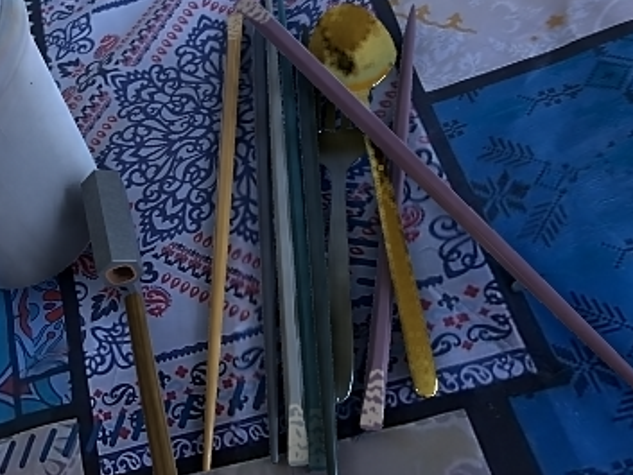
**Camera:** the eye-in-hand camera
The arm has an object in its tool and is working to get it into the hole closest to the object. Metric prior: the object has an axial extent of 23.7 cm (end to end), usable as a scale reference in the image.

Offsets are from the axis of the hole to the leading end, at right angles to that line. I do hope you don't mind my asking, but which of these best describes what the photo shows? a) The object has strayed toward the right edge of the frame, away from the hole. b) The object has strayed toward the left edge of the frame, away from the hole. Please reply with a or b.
a

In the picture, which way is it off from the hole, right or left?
right

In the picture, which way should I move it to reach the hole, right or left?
left

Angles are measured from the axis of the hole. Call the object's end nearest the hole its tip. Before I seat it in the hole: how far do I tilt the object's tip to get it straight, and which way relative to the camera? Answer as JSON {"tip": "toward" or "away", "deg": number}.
{"tip": "toward", "deg": 11}

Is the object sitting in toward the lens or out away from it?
out

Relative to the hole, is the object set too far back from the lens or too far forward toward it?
Too far back from the lens, 3 mm.
